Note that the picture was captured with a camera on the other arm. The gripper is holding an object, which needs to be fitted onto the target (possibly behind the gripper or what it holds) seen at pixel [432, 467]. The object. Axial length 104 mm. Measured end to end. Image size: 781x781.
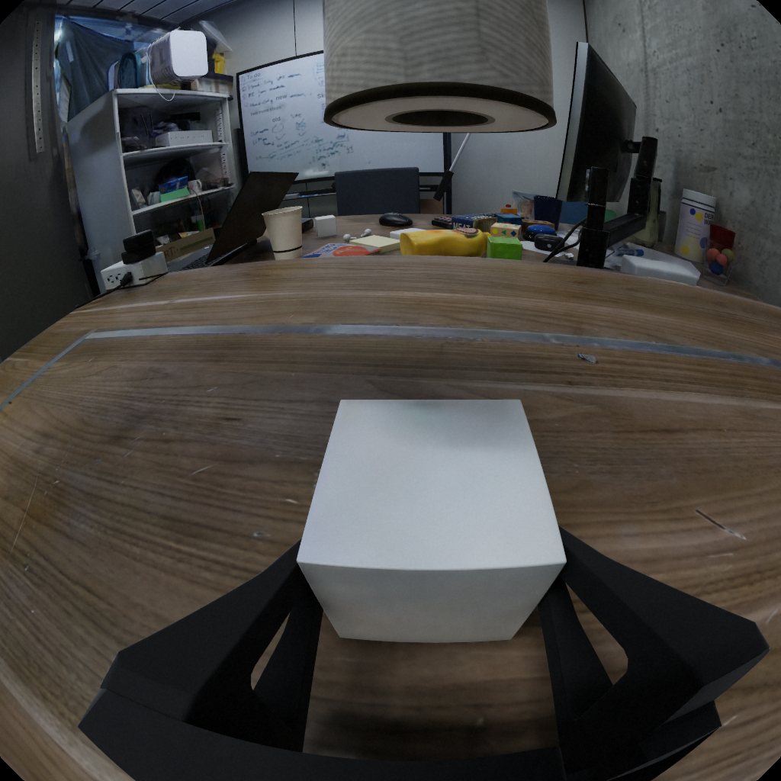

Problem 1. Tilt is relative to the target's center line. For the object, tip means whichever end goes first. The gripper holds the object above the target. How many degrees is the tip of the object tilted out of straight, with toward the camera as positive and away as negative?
+3°
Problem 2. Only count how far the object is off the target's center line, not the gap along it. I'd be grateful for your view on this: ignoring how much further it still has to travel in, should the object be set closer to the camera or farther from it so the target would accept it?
closer
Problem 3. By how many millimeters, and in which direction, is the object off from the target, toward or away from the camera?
11 mm away from the camera
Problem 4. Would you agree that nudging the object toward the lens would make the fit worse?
No
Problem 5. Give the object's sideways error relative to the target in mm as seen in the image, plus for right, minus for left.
+1 mm
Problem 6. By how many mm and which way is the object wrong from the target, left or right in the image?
1 mm right
